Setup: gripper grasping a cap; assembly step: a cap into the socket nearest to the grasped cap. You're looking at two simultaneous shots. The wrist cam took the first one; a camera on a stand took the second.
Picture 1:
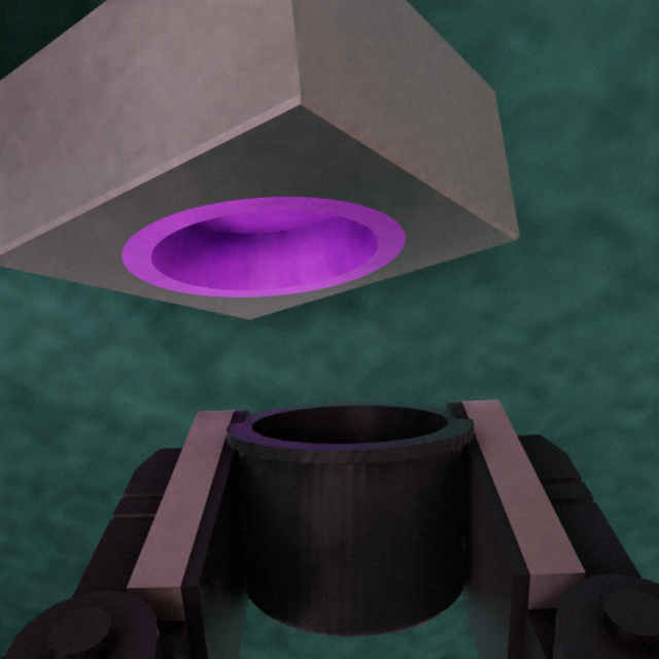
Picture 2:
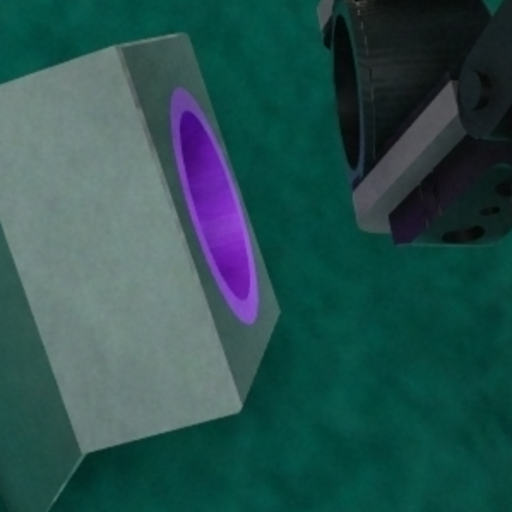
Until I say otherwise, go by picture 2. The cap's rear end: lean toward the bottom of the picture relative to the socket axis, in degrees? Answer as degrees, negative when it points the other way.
12

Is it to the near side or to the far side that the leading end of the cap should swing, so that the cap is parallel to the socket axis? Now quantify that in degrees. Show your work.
If it were straight, the cap would be seen about 86° from end-on
It's seen about 98° from end-on
Its rear end leans 98 - 86 = 12° to the far side, so its leading end points to the near side
So: Far side, 12 deg

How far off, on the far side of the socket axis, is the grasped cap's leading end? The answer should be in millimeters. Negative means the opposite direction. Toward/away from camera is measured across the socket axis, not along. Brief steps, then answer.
Picture 2: leading end at (346, 92), socket at (216, 204)
Picture 1: leading end at (349, 422), socket at (266, 256)
Let g be the gap along the axis, d the offset away from picture 2's camera, and s the offset downward in picture 2
s ≈ -11.0 mm
In picture 2 it looks 25.1 mm out along the axis: 0.98 g + 0.2 d + 0.01 s = 25.1
In picture 1 it looks 9.0 mm across the axis (right is positive): 0.56 d - 0.83 s = 9.0
Solving: g = 25.8 mm, d = -0.2 mm
So: -0.2

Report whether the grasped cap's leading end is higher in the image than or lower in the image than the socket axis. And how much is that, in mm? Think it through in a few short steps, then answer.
Leading end at (346, 92), socket at (216, 204)
Gap along the axis ≈ 25.8 mm
Pushed straight in, it lands at (196, 141)
Its miss has a component of 66.8 px toward the top of the picture
Scale that way ≈ 6.07 px/mm
Offset = 66.8 / 6.07 = 11.0 mm
So: Higher, 11.0 mm

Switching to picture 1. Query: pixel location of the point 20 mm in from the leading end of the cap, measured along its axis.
(353, 572)

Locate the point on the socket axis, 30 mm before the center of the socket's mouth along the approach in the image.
(283, 464)

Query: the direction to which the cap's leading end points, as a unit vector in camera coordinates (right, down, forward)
[-0.03, -1.00, -0.06]

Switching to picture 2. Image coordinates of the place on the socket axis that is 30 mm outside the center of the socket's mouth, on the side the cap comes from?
(392, 150)

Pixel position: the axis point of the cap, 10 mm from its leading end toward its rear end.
(408, 86)

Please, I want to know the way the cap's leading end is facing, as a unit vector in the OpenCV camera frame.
[-0.99, 0.10, 0.00]

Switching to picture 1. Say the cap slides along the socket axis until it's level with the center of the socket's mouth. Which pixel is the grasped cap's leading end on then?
(330, 235)

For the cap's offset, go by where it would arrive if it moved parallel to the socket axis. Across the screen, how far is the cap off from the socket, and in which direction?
9.3 mm to the right
